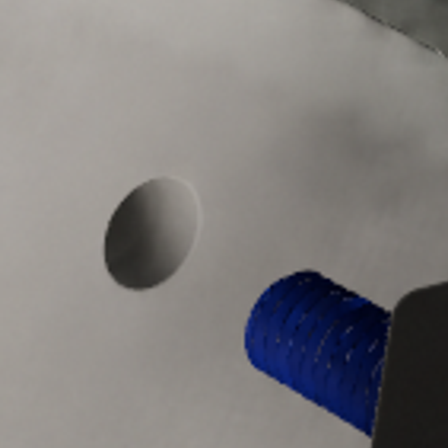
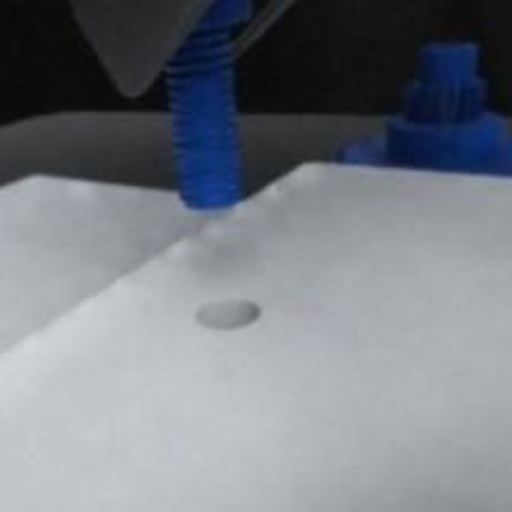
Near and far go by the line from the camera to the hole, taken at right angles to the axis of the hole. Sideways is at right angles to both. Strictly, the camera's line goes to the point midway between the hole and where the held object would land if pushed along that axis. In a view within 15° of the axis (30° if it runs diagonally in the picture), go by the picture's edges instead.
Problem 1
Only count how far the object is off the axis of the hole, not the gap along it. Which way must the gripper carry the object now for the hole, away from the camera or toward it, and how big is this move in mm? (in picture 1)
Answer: Away from the camera, 2 mm.

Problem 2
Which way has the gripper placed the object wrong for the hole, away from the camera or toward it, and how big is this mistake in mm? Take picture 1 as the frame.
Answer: Toward the camera, 2 mm.
